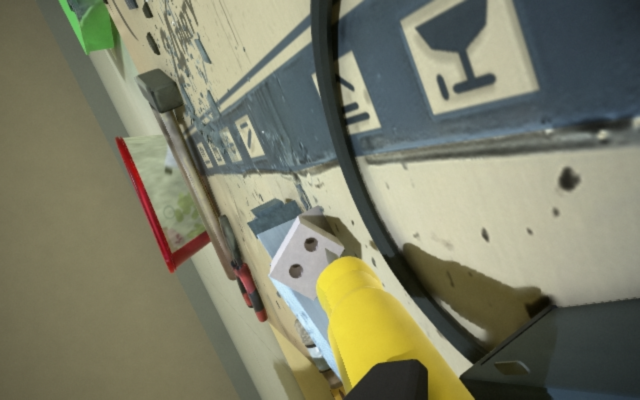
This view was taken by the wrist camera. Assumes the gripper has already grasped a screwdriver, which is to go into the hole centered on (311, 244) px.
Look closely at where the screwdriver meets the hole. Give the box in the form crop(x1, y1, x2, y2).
crop(280, 200, 380, 300)
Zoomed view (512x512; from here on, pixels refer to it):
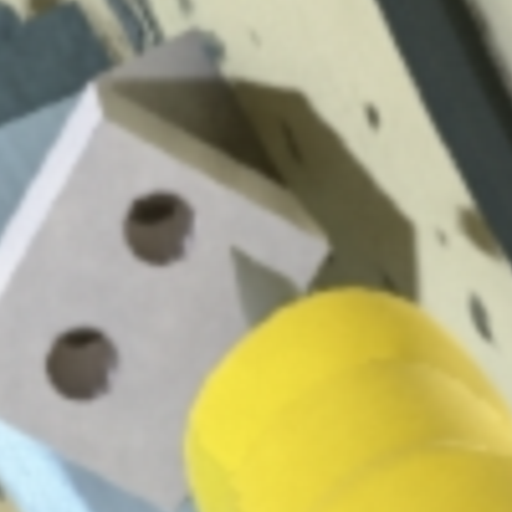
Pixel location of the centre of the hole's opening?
(161, 229)
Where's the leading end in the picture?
(251, 266)
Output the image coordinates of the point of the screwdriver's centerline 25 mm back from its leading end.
(294, 348)
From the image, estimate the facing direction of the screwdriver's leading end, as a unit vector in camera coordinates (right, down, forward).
[-0.14, -0.19, 0.97]
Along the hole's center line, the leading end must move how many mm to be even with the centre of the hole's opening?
Hard to tell from nearly end-on: probably 3 to 30 mm. A side view would settle it.
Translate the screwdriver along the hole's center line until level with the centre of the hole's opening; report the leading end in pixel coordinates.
(228, 225)
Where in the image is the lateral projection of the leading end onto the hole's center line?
(176, 270)
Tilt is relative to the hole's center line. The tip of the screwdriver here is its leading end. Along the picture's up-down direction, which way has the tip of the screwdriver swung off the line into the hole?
Upward
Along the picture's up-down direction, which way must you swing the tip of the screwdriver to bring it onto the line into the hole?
Downward
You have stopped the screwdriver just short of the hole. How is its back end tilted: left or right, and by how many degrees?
Right, 4°
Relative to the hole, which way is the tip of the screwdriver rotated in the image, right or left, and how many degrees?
Left, 4 degrees
